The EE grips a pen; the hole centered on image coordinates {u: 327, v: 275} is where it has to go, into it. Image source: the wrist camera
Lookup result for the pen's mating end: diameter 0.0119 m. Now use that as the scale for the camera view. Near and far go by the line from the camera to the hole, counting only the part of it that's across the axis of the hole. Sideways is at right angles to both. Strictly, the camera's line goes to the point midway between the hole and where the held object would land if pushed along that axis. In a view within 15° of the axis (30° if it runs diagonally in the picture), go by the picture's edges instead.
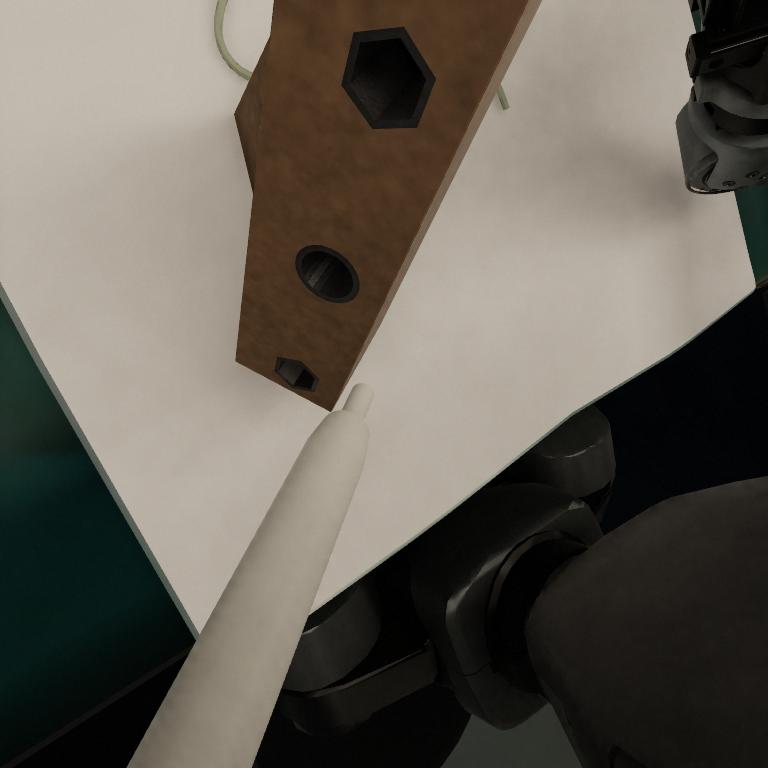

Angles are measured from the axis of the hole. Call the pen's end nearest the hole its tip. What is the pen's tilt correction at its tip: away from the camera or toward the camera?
The tip needs 21° toward the camera.
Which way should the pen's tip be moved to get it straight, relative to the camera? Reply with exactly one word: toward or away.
toward
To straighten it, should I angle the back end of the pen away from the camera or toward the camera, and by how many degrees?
Away from the camera, 21 degrees
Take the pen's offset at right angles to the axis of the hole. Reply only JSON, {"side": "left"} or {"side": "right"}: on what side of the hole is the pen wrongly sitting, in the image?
{"side": "right"}
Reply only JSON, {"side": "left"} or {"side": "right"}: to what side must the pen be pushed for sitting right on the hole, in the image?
{"side": "left"}
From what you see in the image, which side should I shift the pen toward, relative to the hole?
The left
